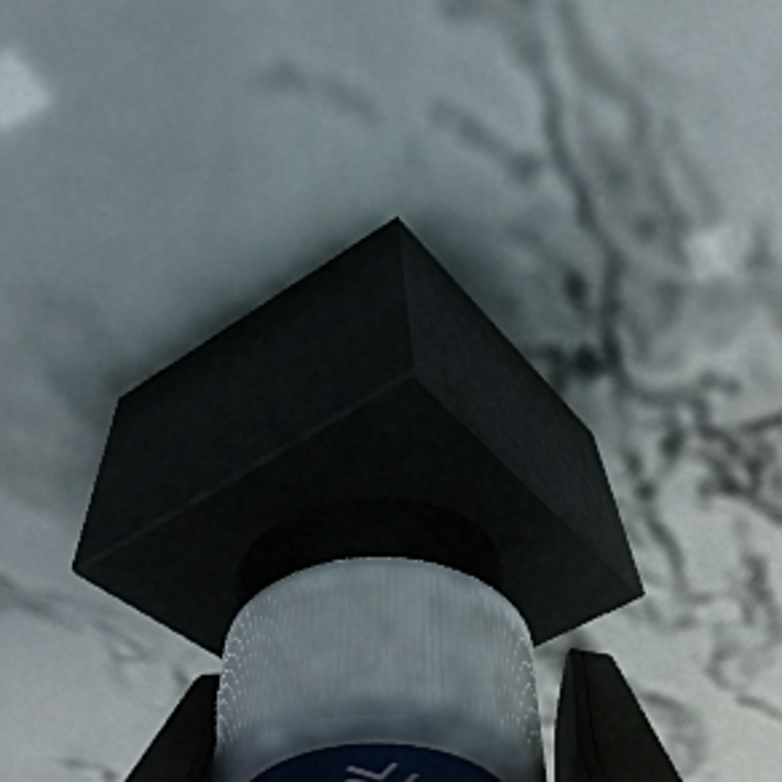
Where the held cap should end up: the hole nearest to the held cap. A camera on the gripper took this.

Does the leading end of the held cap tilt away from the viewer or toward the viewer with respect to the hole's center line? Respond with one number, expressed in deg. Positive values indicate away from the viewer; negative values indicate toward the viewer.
4

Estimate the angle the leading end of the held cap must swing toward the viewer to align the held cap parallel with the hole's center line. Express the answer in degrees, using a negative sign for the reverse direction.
4

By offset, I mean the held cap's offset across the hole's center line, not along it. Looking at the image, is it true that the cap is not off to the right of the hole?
No

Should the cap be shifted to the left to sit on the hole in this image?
Yes

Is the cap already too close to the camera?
Yes

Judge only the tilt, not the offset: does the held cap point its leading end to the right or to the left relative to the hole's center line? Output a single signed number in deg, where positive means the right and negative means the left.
4

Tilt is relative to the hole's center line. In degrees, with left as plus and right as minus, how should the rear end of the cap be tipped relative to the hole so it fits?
-4°
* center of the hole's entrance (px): (370, 586)
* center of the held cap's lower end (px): (379, 658)
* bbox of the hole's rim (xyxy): [234, 497, 503, 661]
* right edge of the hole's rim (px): (503, 576)
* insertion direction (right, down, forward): [-0.09, -0.57, 0.82]
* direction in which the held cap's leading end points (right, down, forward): [-0.02, -0.52, 0.86]
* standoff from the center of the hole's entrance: 14.1 mm
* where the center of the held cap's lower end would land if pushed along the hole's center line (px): (373, 540)
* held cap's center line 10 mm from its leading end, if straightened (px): (384, 763)
